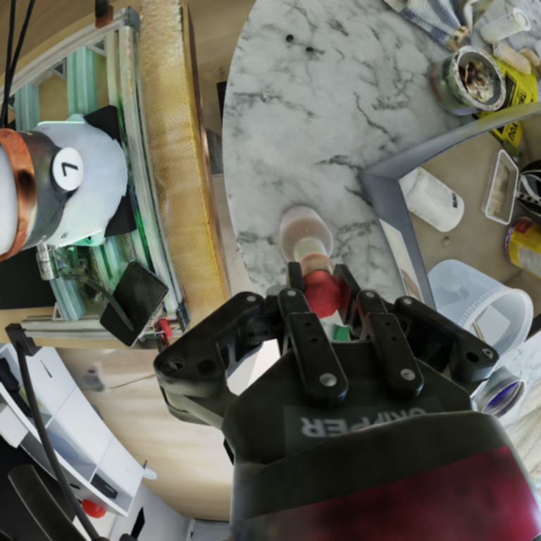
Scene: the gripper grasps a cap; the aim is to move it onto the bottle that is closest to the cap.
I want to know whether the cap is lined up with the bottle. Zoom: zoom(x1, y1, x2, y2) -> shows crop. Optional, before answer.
zoom(250, 230, 350, 330)
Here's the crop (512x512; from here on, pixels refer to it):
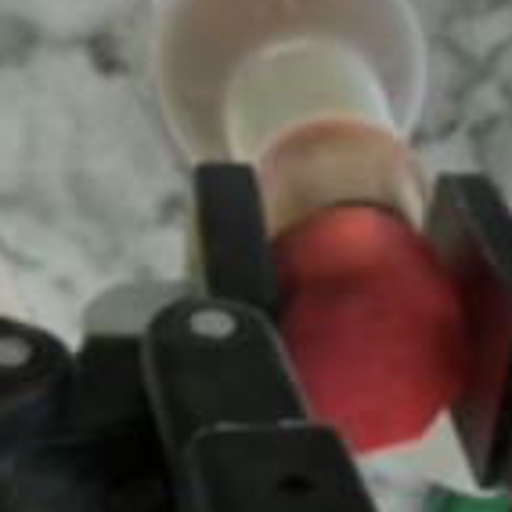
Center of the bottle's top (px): (353, 268)
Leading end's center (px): (343, 300)
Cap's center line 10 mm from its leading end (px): (355, 345)
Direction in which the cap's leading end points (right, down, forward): [0.01, -0.44, 0.90]
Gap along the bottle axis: 7.7 mm
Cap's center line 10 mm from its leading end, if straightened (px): (353, 338)
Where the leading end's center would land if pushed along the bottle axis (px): (335, 273)
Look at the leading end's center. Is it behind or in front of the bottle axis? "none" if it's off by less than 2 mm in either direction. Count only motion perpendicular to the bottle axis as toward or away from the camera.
none
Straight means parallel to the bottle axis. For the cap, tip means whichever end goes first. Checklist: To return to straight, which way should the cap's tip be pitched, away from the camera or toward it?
The tip should be pitched 5° away from the camera.
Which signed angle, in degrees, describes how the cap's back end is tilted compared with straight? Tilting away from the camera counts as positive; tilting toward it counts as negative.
+5°
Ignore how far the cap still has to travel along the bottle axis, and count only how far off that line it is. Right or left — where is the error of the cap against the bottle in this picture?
Left
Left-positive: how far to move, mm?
-2.2 mm
